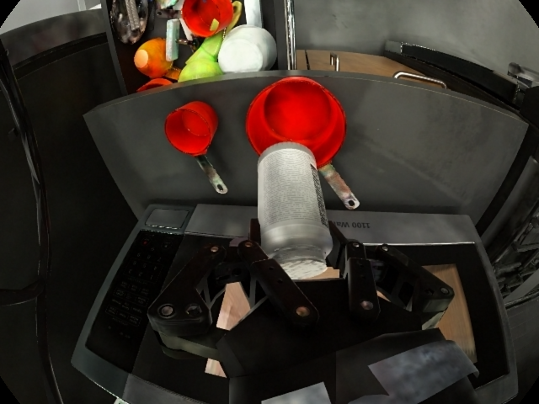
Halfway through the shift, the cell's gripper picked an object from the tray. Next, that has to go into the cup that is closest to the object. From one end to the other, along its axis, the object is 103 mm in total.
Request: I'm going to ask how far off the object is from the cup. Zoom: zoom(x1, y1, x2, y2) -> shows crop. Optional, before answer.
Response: zoom(150, 20, 480, 350)
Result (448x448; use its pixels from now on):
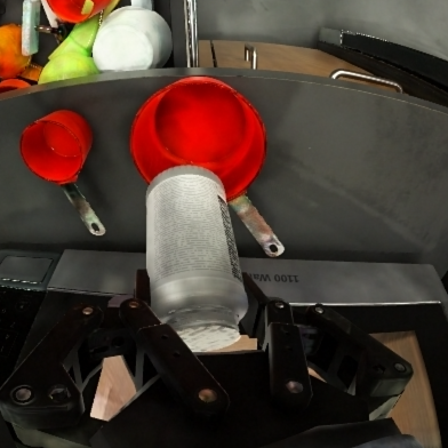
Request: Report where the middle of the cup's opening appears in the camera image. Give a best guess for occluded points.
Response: [198, 149]
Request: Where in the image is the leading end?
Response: [185, 192]
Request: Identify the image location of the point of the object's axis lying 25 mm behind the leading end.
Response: [188, 220]
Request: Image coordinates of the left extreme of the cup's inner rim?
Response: [131, 143]
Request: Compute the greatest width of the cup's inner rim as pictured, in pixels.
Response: 131
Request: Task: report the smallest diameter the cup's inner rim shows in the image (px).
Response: 119
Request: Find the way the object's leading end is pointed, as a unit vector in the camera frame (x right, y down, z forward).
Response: [-0.03, -0.81, 0.59]
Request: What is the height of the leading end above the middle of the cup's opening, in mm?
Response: 13
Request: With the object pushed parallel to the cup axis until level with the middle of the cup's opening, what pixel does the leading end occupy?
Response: [186, 182]
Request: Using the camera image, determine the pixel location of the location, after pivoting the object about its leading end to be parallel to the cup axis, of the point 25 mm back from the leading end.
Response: [182, 215]
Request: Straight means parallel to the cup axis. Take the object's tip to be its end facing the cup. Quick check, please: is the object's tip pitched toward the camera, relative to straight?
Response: Yes
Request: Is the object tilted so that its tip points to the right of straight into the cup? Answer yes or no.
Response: no
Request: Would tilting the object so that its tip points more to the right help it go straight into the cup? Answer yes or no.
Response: yes
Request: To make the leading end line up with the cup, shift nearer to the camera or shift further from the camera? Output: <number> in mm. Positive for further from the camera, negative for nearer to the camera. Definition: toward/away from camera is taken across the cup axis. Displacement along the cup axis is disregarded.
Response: -27
